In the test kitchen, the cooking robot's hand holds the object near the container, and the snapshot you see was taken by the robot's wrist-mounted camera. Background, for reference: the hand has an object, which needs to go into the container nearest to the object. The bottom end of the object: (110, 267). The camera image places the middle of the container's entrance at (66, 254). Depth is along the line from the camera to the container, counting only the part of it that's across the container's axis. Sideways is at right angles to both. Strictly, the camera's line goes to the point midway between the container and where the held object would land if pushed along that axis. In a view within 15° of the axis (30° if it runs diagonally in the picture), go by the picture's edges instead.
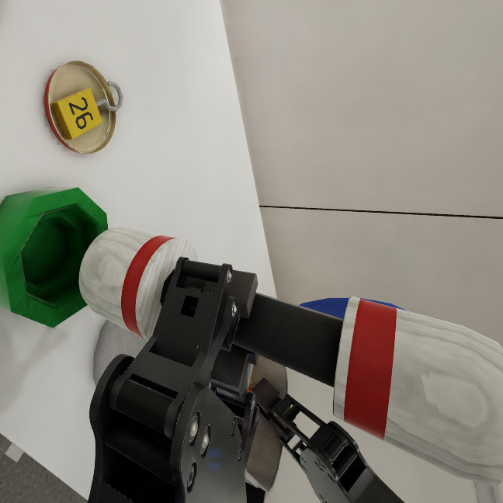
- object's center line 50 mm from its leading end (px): (180, 293)
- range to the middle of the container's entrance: 19.1 cm
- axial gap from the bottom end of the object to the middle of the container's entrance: 19.1 mm
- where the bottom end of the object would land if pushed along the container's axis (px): (88, 262)

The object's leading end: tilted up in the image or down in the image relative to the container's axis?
up

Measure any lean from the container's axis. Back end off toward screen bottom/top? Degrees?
Toward screen bottom, 5°

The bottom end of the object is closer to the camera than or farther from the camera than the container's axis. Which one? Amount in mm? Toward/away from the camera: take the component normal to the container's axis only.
farther, 19.6 mm

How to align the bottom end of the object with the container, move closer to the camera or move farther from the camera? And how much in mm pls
closer, 19.6 mm

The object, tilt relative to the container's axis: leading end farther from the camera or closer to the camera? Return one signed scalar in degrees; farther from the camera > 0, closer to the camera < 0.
2
